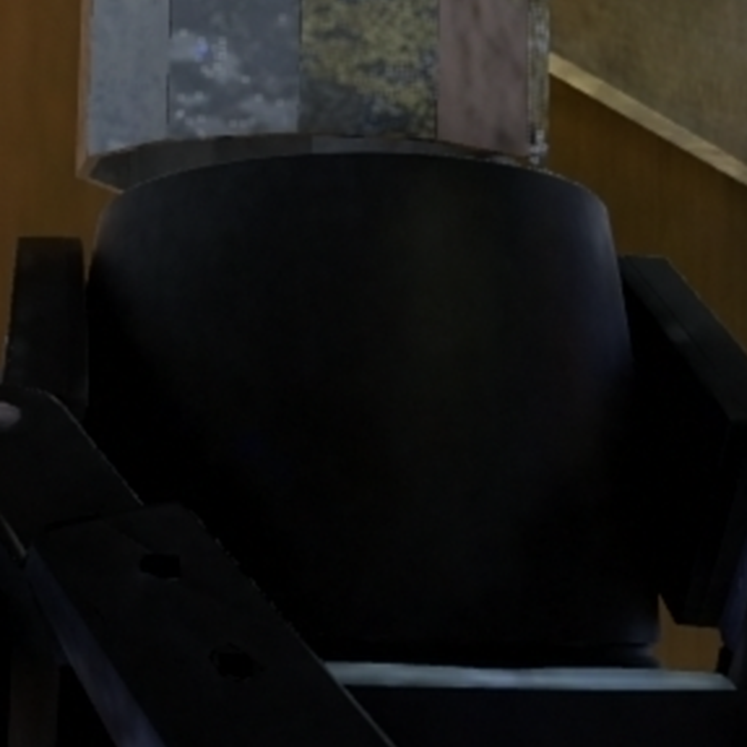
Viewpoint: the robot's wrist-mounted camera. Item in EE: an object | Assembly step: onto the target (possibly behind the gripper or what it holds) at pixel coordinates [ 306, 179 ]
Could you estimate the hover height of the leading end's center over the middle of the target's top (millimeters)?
5
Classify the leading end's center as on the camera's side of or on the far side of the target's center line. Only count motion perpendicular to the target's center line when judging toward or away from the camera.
camera's side
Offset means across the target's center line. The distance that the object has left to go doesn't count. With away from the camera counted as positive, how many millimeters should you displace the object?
7 mm
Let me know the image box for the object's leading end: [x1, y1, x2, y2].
[99, 148, 606, 269]
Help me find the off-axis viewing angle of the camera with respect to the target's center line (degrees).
80
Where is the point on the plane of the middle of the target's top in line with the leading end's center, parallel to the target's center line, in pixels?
(346,167)
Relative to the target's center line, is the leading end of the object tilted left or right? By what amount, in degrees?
1° left
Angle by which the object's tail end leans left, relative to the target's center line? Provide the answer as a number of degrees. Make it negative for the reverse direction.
-1
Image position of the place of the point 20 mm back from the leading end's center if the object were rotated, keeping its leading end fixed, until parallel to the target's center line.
(343,412)
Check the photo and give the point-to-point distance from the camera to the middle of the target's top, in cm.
17.3 cm
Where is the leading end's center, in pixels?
(345,218)
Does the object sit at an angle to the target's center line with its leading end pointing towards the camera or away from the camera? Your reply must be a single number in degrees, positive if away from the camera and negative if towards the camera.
5
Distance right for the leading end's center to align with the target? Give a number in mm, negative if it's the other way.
-4
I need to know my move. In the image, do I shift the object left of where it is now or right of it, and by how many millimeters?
Left of it, 4 mm
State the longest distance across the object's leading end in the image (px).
508
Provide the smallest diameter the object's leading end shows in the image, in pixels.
120
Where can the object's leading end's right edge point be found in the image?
(604,214)
